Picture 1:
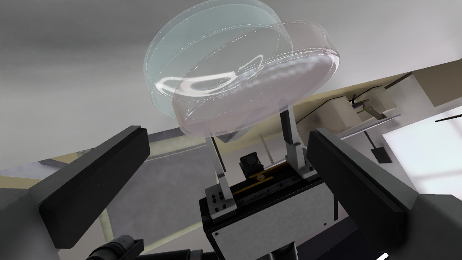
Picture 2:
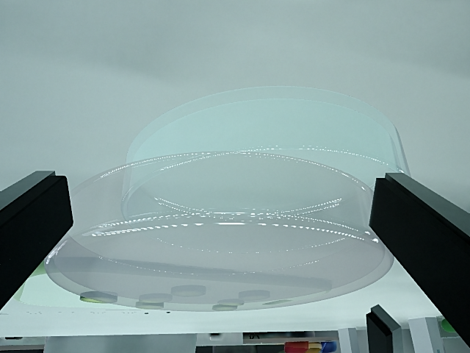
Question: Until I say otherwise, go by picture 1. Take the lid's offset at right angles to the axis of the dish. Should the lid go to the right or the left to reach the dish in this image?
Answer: The left
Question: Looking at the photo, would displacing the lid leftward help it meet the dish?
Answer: Yes
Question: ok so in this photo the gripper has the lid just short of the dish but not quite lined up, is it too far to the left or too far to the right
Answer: too far to the right
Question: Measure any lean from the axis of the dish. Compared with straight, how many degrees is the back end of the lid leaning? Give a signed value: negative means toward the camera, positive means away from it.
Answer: +3°
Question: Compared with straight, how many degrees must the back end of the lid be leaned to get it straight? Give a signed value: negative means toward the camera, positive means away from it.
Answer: -3°
